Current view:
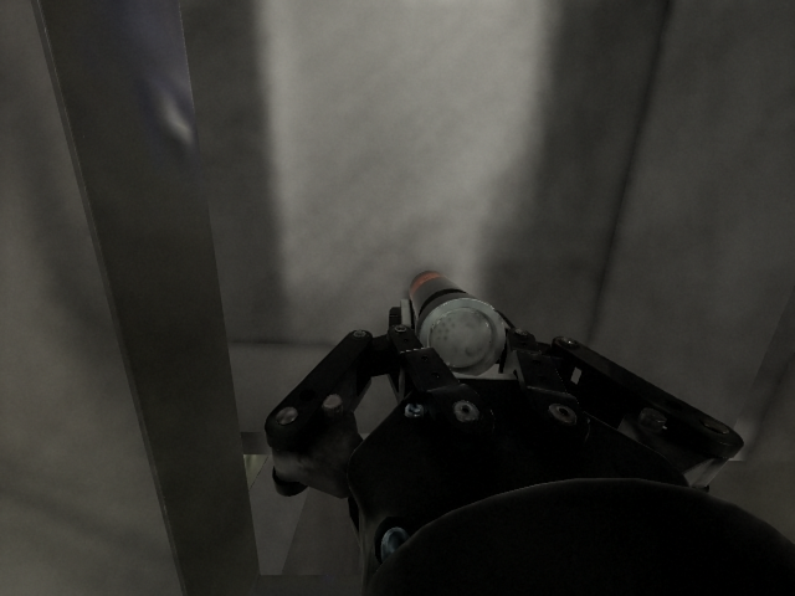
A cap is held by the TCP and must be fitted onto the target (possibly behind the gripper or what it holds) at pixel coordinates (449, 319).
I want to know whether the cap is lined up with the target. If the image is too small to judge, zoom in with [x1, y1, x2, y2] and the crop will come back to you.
[380, 220, 520, 360]
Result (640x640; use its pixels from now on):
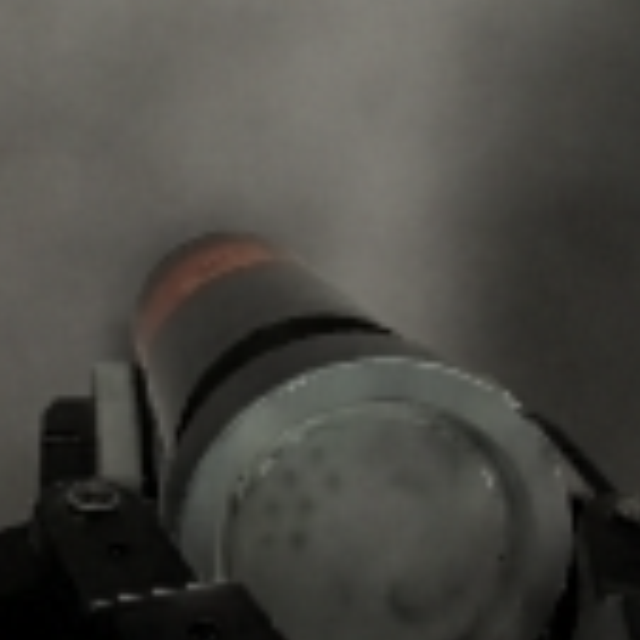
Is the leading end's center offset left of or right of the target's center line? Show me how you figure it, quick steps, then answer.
Leading end at [344, 507], target at [317, 454]
Gap along the axis ≈ 33.6 mm
Pushed straight on, it lands at [287, 417]
Its miss has a component of 31.2 px left
Scale that way ≈ 7.13 px/mm
Offset = 31.2 / 7.13 = 4.4 mm
=> left
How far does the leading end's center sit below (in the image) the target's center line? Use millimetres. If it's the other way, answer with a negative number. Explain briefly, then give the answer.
Leading end at [344, 507], target at [317, 454]
Gap along the axis ≈ 33.6 mm
Pushed straight on, it lands at [287, 417]
Its miss has a component of 36.9 px up in the image
Scale that way ≈ 6.82 px/mm
Offset = 36.9 / 6.82 = 5.4 mm
=> -5.4
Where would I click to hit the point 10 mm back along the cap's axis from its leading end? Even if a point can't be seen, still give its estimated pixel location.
[367, 543]
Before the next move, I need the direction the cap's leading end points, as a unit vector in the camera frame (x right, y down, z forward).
[-0.02, -0.25, 0.97]
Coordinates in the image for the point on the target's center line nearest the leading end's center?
[380, 552]
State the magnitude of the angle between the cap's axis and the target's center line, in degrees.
0
